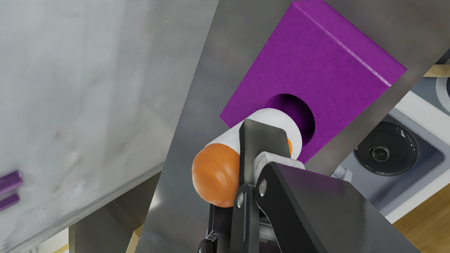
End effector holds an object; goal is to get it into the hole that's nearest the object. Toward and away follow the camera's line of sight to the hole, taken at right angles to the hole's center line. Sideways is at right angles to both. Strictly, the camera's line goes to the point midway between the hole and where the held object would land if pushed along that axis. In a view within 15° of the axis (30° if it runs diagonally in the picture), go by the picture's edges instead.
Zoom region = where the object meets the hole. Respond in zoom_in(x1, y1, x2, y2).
zoom_in(160, 53, 360, 253)
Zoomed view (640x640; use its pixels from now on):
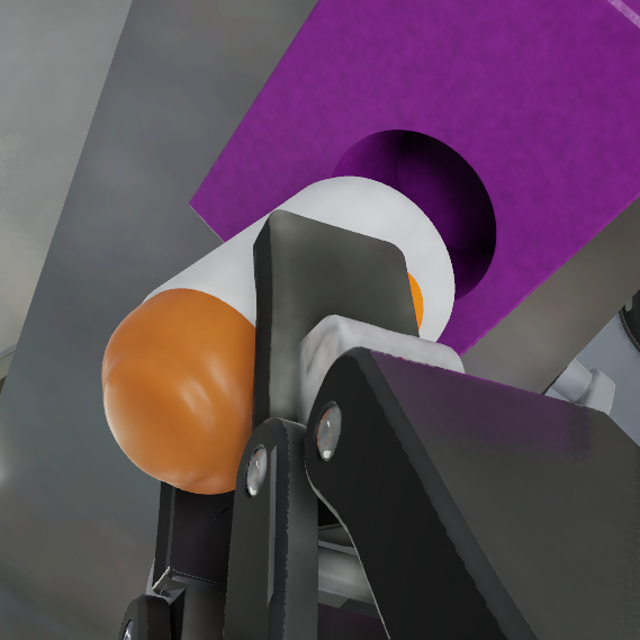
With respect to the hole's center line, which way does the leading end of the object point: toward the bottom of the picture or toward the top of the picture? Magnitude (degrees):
0.8° up
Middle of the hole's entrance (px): [407, 220]
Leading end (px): [368, 265]
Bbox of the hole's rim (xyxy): [327, 129, 495, 306]
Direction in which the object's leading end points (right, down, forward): [0.61, -0.34, 0.71]
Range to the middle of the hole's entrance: 18.7 cm
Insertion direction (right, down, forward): [0.62, -0.33, 0.71]
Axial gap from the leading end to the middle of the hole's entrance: 19.1 mm
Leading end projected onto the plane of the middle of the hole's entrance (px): [418, 230]
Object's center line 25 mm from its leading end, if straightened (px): [288, 321]
